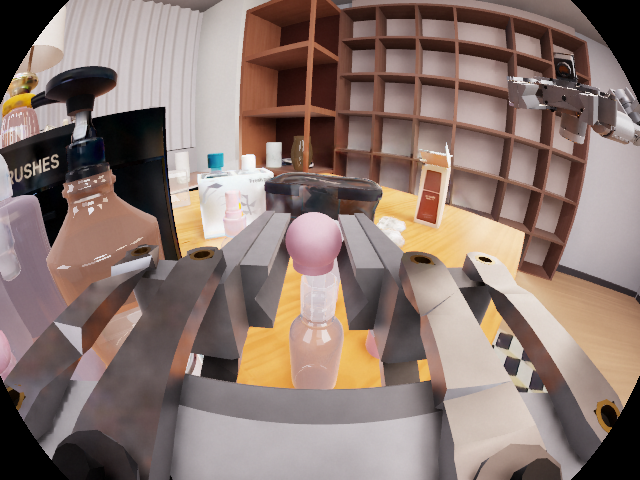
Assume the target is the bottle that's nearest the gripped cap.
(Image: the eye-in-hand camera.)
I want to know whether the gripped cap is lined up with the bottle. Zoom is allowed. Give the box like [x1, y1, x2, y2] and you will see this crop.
[250, 200, 380, 330]
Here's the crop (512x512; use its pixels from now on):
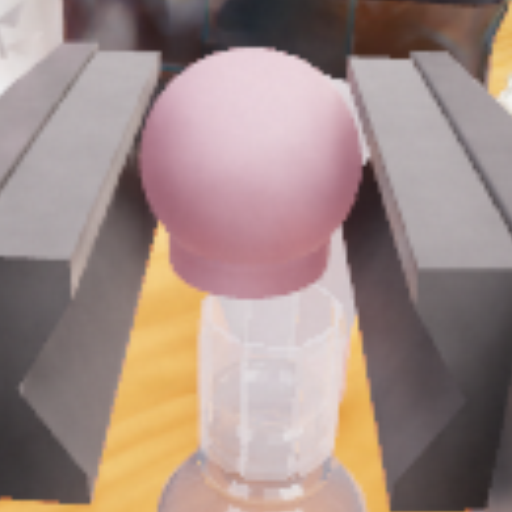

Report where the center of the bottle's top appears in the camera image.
x=272, y=309

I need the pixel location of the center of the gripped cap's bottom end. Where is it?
x=248, y=258

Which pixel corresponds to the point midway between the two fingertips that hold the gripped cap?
x=251, y=141

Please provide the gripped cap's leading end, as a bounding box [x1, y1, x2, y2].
[168, 221, 328, 301]

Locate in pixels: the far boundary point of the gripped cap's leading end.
x=251, y=221

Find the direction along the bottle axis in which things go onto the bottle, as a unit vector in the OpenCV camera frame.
[-0.04, 0.91, 0.42]

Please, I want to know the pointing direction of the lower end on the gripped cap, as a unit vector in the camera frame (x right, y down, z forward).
[-0.03, 0.92, 0.40]

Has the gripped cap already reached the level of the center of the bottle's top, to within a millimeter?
No

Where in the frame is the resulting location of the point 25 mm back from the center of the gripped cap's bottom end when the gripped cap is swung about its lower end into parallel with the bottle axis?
x=255, y=61

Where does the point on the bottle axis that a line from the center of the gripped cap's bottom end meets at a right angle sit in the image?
x=274, y=266

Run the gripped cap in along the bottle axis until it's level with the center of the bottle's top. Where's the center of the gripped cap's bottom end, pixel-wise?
x=247, y=301

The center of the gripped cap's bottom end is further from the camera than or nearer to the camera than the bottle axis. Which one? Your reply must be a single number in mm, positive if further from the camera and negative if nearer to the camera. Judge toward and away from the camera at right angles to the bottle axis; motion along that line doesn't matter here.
+1.5

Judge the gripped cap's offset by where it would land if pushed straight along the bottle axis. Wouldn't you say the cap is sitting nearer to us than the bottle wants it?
No

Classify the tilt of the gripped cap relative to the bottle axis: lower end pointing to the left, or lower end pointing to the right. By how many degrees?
Right, 1°

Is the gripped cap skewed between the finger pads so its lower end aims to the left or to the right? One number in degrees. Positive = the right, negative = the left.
0
